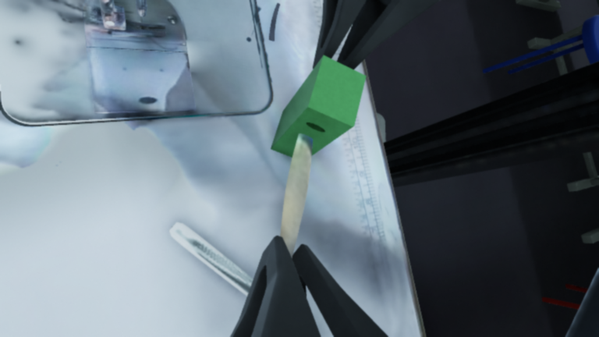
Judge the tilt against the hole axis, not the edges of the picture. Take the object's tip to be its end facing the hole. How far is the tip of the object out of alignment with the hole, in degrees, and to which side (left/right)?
5.1 degrees, left
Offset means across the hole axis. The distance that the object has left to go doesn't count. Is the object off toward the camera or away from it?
toward
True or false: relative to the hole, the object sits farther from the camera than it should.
False
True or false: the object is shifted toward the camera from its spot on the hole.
True
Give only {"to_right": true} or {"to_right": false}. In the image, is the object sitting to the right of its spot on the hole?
{"to_right": false}
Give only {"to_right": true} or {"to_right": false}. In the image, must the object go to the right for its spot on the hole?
{"to_right": true}
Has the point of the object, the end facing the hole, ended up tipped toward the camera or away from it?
Away from it
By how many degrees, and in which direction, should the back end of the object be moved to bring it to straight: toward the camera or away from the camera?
12.0°, away from the camera
